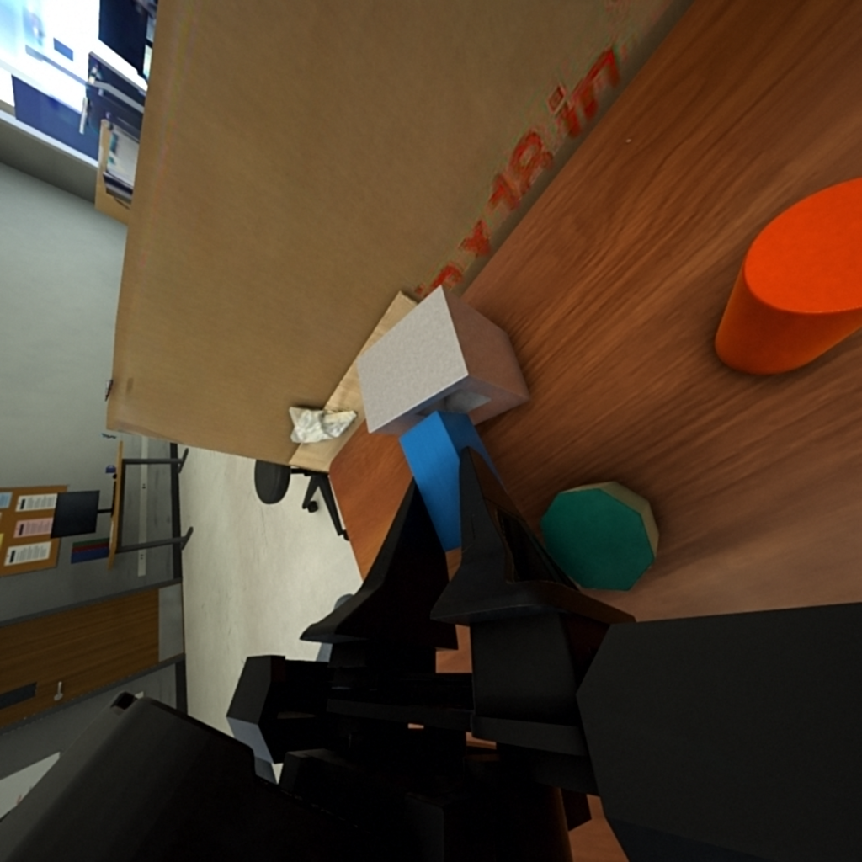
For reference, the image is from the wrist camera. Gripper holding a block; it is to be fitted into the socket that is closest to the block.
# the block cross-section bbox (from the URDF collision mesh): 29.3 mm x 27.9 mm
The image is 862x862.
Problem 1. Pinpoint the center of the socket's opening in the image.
(454, 406)
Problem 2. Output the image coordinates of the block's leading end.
(433, 425)
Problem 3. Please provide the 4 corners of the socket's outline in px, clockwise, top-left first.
(413, 414), (459, 388), (493, 399), (450, 420)
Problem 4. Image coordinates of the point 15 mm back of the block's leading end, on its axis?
(445, 450)
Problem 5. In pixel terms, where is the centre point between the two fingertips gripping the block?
(444, 466)
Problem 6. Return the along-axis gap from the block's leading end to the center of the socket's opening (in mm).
5
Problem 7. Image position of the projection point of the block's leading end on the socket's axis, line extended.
(456, 415)
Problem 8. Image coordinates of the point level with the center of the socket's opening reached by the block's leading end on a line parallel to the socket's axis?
(431, 416)
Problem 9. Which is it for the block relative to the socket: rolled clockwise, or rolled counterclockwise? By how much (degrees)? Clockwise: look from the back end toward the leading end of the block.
2° clockwise
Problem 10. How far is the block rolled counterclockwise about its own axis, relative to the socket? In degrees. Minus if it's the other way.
-2
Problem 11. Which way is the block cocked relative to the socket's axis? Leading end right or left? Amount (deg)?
10° left
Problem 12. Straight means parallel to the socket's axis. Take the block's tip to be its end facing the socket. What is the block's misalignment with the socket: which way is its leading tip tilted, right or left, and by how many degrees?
Left, 10 degrees
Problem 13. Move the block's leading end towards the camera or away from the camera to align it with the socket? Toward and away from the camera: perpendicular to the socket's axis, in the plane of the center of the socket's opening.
towards
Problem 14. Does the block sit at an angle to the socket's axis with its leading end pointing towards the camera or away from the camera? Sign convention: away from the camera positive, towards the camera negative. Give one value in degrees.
1
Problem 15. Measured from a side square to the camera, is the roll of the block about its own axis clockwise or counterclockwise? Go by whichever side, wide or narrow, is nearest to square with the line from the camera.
counterclockwise
